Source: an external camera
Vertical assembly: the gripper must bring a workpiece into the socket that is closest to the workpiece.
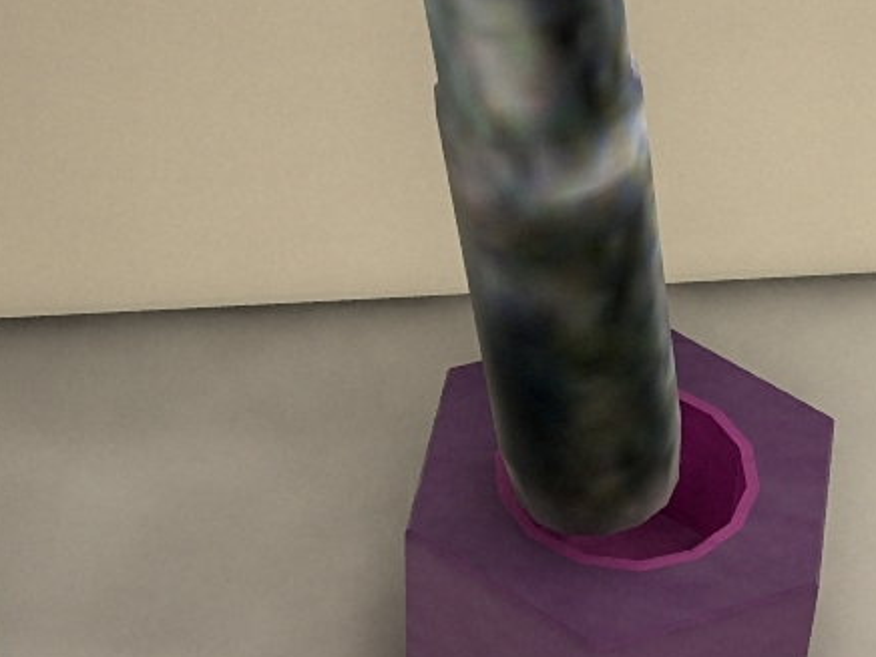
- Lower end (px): (598, 486)
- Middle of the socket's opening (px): (627, 470)
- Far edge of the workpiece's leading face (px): (603, 429)
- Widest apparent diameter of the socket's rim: 241 px
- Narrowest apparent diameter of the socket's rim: 169 px
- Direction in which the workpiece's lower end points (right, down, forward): [0.07, 0.72, 0.69]
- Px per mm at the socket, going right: 11.3
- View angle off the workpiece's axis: 46 deg
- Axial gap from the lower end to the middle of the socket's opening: 1 mm
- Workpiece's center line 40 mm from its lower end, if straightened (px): (624, 122)
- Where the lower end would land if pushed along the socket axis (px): (597, 495)
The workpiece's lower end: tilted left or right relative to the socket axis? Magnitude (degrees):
Right, 9 deg
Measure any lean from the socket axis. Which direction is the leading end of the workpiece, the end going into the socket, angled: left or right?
right
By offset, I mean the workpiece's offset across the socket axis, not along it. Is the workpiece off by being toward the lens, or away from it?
Toward the lens, 3 mm.
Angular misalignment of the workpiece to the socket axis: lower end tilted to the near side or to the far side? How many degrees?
Near side, 1 deg
